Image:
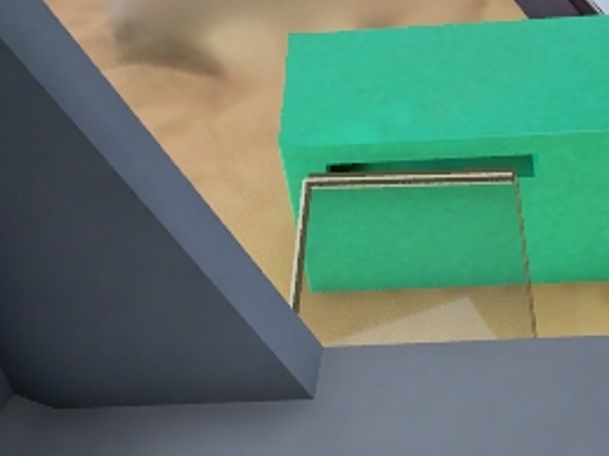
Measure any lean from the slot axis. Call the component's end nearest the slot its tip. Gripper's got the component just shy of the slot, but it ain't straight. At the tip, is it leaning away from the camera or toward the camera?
Away

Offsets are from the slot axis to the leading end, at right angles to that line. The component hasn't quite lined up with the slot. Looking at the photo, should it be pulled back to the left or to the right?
It should be pulled back to the right.

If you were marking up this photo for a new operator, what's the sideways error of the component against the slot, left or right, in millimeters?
Left, 5.3 mm

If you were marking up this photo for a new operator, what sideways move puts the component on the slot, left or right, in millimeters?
Right, 5.3 mm

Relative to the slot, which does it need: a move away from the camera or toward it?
away

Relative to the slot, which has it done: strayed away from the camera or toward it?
toward
